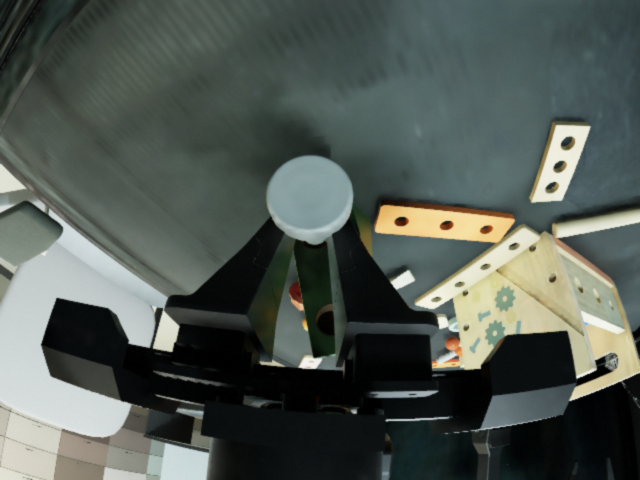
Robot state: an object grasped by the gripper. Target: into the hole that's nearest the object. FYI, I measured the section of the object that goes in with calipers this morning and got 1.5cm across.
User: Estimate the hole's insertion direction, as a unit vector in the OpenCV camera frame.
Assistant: [0.00, 0.37, 0.93]

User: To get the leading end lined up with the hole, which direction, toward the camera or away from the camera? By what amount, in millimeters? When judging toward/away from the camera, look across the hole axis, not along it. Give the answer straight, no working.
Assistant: 0.2 mm toward

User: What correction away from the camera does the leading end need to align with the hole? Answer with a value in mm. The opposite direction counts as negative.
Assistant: -0.2

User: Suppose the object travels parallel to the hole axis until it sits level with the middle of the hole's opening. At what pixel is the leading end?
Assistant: (315, 234)

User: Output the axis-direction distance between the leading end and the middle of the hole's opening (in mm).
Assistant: 2.6

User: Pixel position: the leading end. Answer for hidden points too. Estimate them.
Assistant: (314, 232)

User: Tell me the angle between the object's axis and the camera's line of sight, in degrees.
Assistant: 16

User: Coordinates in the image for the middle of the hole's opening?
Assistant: (314, 234)

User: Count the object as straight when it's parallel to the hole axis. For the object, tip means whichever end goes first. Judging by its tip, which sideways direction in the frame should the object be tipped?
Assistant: Left

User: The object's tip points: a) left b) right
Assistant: b

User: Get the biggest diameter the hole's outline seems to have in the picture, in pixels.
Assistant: 30

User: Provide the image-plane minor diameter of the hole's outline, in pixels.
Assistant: 27

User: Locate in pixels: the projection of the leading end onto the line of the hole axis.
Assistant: (314, 232)

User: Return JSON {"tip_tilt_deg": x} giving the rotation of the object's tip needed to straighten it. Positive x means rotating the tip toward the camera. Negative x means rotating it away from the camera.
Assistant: {"tip_tilt_deg": 7}

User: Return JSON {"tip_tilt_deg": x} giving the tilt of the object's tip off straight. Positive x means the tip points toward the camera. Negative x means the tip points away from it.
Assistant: {"tip_tilt_deg": -7}
